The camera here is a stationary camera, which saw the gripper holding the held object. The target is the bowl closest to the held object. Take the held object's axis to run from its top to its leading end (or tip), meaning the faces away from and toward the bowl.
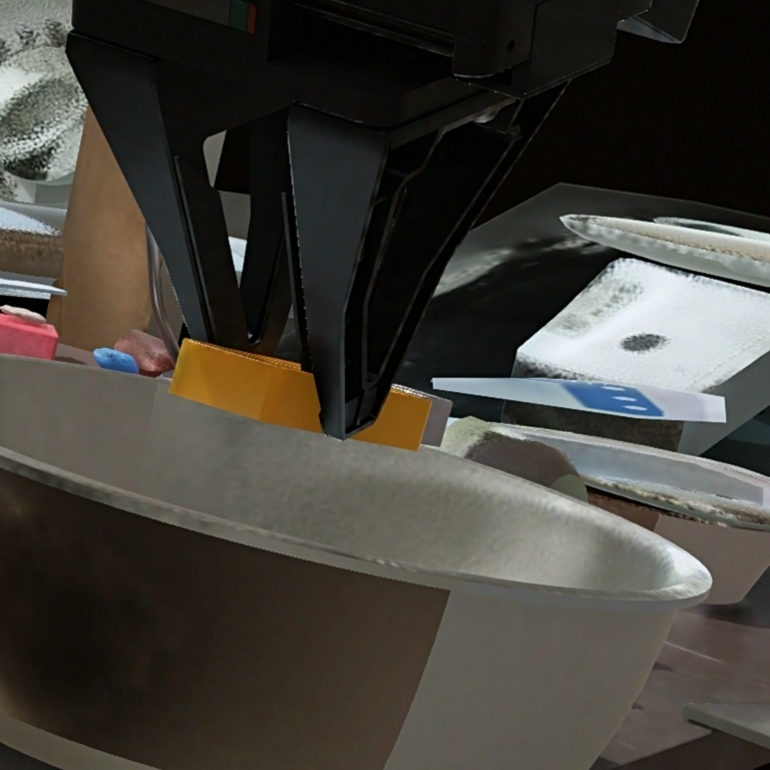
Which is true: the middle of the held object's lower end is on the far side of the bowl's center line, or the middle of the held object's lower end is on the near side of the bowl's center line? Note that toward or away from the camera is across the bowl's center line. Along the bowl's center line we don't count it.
Far side
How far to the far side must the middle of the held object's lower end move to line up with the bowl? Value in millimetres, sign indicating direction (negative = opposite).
-15
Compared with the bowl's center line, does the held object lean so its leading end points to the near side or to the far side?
Near side
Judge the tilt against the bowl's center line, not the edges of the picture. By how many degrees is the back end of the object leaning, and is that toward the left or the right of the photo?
2°, toward the right.
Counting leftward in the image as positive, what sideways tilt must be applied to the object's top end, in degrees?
2°
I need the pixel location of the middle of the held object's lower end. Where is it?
(322, 427)
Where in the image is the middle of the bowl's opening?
(286, 468)
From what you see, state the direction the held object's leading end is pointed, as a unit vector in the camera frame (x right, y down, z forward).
[-0.27, 0.96, 0.03]
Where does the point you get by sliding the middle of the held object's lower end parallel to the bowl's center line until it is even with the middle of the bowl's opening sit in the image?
(313, 463)
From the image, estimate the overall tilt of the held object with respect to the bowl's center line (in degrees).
5
